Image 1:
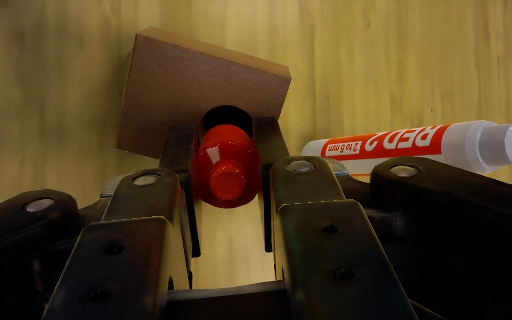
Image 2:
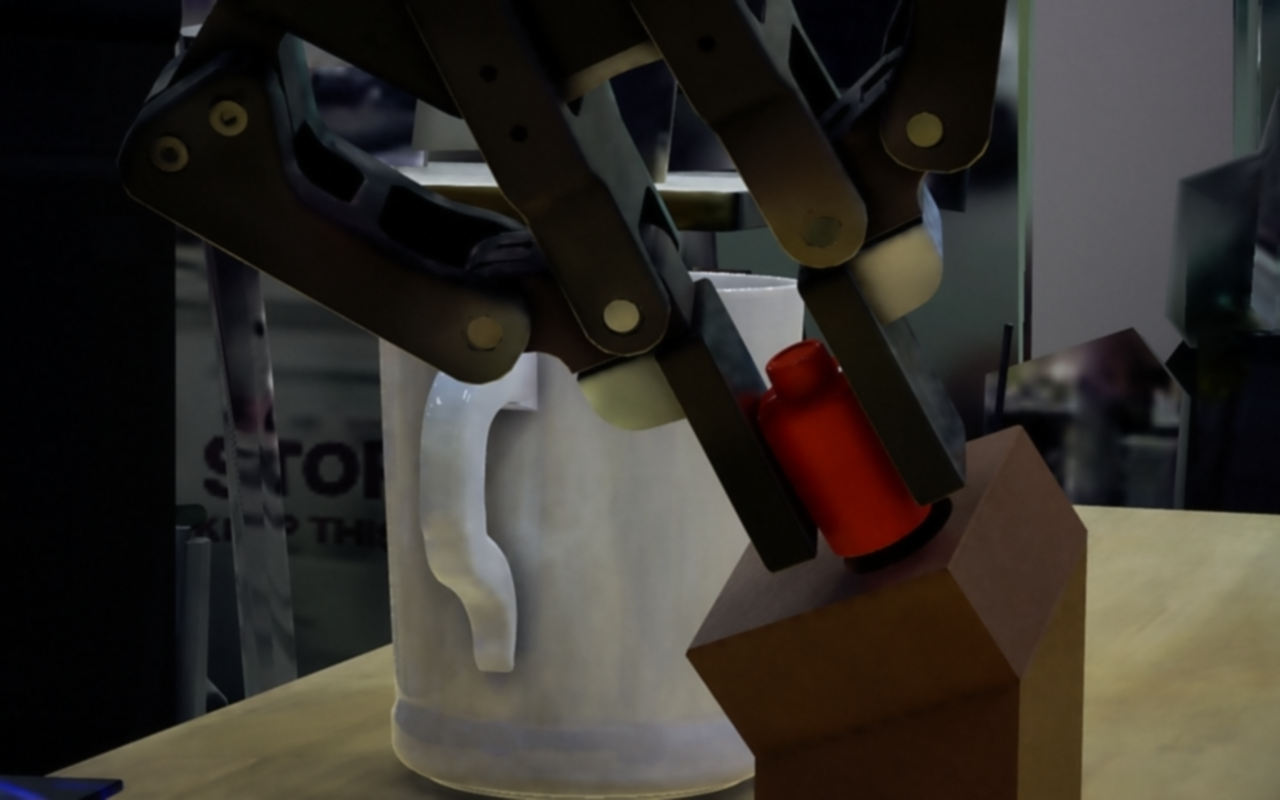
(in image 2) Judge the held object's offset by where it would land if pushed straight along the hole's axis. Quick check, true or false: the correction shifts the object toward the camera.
False
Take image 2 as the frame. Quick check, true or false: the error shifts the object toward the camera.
True
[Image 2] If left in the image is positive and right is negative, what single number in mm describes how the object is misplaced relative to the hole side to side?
+1 mm
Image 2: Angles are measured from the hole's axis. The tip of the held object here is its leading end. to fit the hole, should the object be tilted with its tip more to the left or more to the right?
right
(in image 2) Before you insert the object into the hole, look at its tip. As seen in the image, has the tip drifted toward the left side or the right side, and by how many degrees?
The left side, 5 degrees
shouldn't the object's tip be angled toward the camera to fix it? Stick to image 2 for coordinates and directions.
no
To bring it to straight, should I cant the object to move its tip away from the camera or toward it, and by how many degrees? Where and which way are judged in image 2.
Tip away from the camera, 2°
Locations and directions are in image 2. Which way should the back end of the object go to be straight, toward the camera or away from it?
Toward the camera, by 2°.
